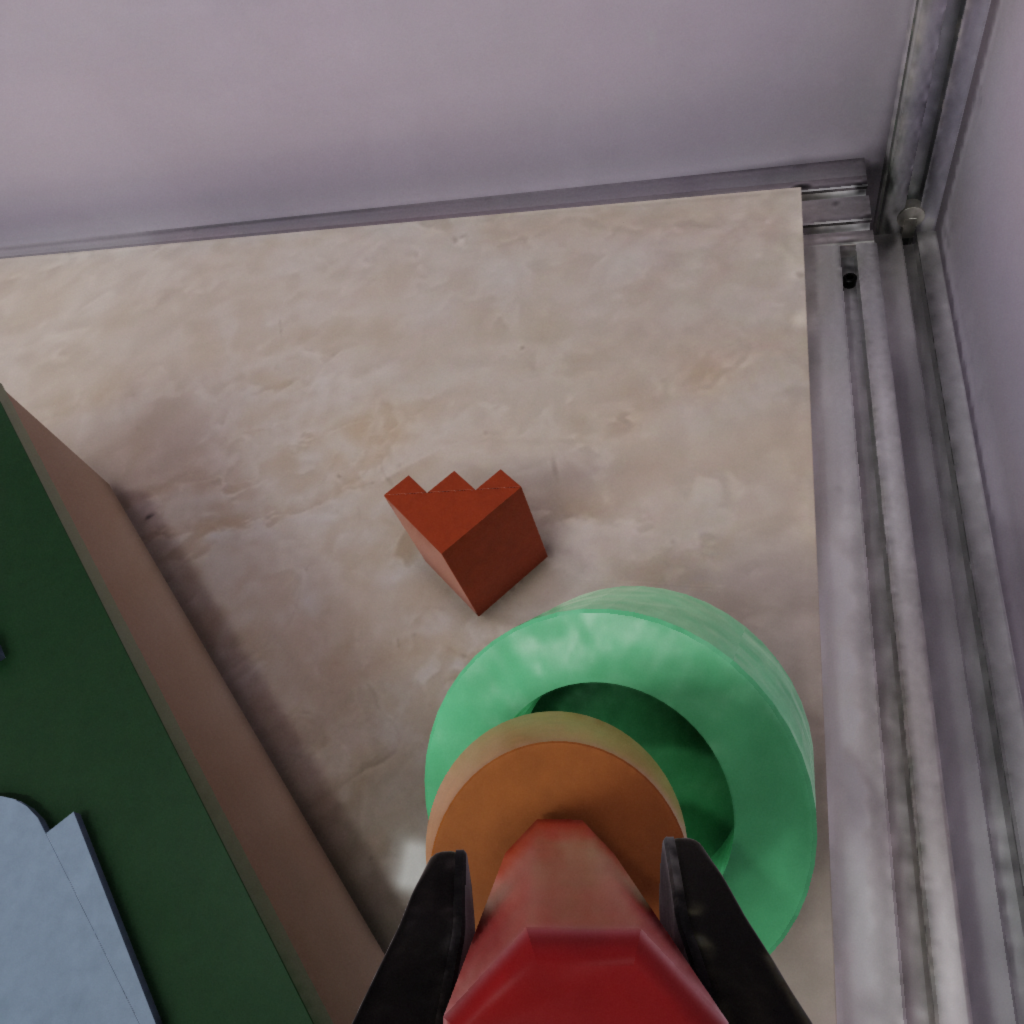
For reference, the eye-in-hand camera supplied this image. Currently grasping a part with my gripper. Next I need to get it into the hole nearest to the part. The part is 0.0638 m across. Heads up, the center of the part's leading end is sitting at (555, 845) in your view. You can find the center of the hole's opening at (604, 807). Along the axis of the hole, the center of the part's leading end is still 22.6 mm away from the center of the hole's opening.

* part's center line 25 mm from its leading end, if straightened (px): (522, 894)
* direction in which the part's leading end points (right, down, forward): [0.04, 0.28, 0.96]
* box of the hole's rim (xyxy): [487, 682, 733, 932]
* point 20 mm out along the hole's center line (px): (585, 838)
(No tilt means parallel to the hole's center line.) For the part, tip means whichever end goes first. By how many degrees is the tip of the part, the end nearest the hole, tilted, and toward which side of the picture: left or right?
16.5° to the left
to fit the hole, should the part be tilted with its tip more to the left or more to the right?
right
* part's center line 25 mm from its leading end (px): (557, 858)
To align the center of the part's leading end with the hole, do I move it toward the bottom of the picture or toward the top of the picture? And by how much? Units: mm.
1.7 mm up
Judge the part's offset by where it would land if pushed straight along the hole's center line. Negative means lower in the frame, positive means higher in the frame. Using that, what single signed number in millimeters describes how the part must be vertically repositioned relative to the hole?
+1.7 mm
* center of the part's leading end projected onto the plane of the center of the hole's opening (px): (579, 810)
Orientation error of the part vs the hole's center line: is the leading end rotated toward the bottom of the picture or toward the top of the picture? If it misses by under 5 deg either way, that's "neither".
down
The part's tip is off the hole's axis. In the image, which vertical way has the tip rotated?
Down
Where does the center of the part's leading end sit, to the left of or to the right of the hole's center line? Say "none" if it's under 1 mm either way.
left
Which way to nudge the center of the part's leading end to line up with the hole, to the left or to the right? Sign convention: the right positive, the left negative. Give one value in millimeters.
+6.7
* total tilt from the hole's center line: 25.2 deg
